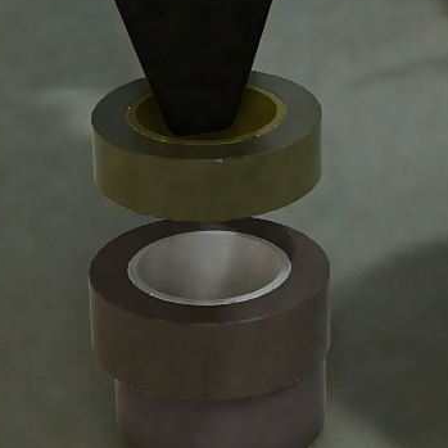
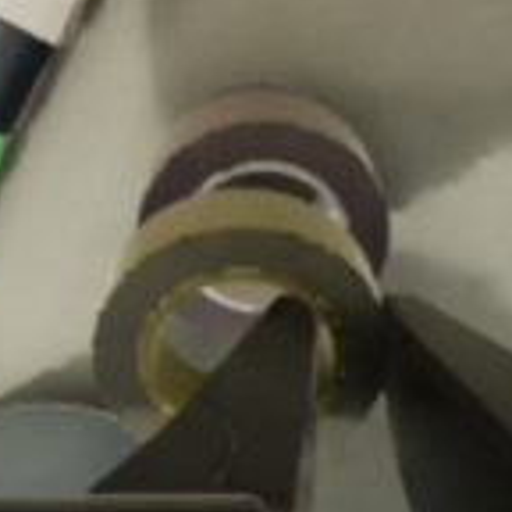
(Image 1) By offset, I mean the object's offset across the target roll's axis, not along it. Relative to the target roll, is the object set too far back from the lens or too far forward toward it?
Too far forward toward the lens, 3.7 mm.

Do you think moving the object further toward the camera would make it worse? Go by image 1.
Yes

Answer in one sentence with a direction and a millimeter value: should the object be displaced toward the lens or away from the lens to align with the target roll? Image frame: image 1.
It should be displaced 3.7 mm away from the lens.
